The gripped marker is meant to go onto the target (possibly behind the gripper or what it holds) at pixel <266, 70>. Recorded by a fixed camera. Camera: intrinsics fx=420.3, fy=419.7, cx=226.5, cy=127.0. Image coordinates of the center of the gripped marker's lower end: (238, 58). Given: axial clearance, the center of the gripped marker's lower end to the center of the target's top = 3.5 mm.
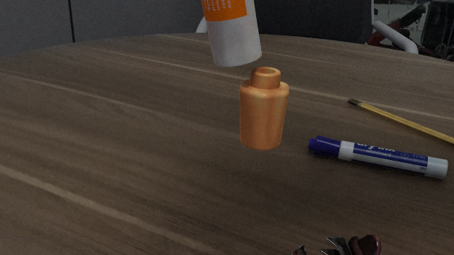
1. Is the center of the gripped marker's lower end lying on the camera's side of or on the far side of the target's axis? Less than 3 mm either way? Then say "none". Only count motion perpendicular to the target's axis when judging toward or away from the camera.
none
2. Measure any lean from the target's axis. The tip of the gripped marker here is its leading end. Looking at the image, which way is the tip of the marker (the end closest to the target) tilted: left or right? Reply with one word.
right
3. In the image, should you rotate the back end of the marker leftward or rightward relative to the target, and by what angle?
Rightward, 13°
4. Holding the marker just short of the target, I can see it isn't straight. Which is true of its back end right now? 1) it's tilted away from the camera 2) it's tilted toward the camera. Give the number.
2
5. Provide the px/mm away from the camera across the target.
0.8
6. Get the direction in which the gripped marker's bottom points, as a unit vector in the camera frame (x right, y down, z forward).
[0.18, 0.88, 0.44]
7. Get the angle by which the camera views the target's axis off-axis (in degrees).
73
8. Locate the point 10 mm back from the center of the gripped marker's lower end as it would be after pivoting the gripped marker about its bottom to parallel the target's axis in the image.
(239, 31)
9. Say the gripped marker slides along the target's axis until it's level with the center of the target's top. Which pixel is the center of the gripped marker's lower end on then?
(237, 67)
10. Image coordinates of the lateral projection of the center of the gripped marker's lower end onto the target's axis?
(266, 61)
